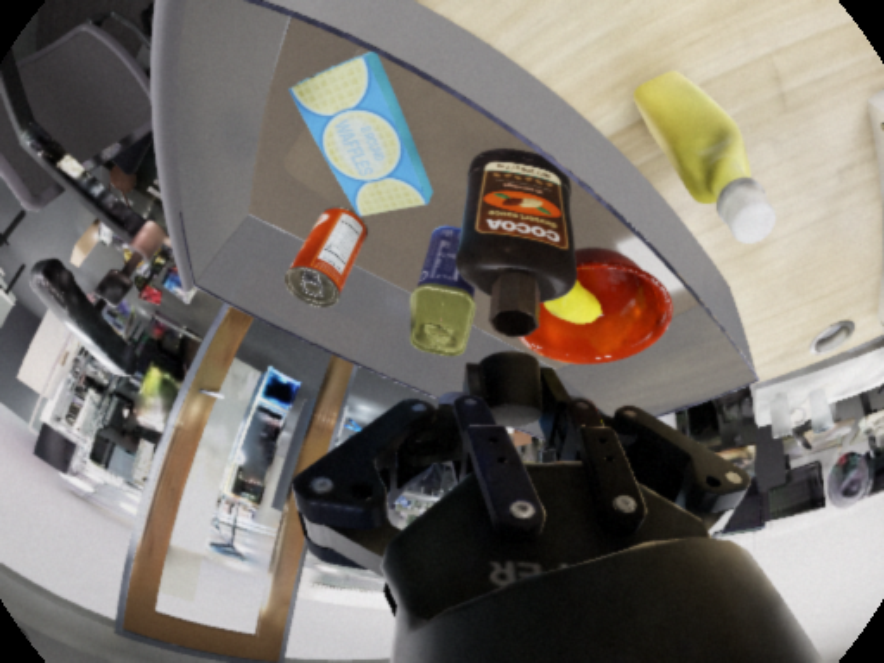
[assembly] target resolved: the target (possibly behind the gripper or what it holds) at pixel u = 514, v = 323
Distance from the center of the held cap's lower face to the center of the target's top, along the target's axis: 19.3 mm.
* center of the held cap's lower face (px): (508, 366)
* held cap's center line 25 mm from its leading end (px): (509, 415)
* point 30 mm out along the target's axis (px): (509, 378)
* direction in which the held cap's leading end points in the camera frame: [0.06, -0.82, 0.57]
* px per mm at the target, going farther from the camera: 1.2
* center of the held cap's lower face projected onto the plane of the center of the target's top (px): (511, 333)
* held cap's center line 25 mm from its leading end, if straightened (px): (503, 415)
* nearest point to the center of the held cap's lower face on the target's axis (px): (511, 357)
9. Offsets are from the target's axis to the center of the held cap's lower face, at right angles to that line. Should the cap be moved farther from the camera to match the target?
No
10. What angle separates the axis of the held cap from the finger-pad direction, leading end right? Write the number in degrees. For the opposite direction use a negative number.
0
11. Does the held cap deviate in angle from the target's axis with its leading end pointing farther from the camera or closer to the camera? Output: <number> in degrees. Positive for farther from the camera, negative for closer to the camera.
1
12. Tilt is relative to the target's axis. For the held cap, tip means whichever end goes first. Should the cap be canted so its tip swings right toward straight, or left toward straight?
Right
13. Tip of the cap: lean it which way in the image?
Right
